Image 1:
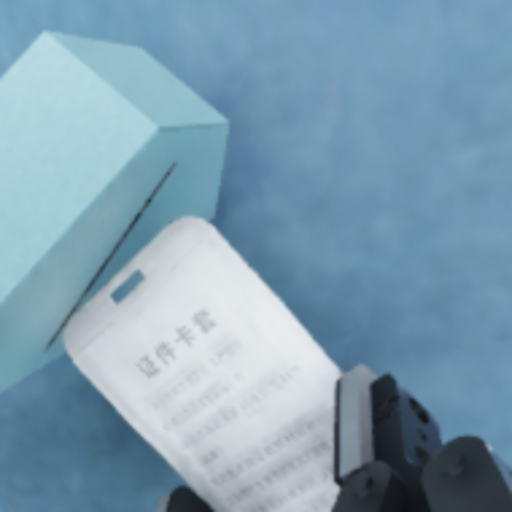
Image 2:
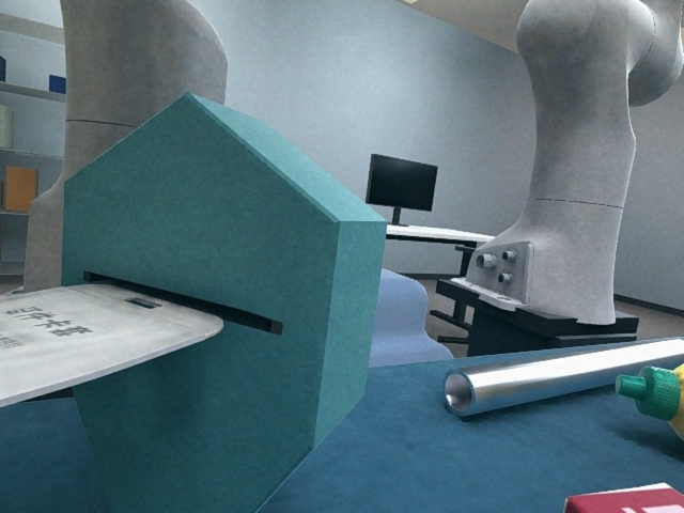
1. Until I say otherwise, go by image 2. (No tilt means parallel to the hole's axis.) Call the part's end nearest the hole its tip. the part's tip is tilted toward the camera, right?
yes
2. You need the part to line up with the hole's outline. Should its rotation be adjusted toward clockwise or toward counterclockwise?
It should be adjusted toward clockwise.
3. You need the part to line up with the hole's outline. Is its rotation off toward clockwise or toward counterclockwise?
It's off toward counterclockwise.
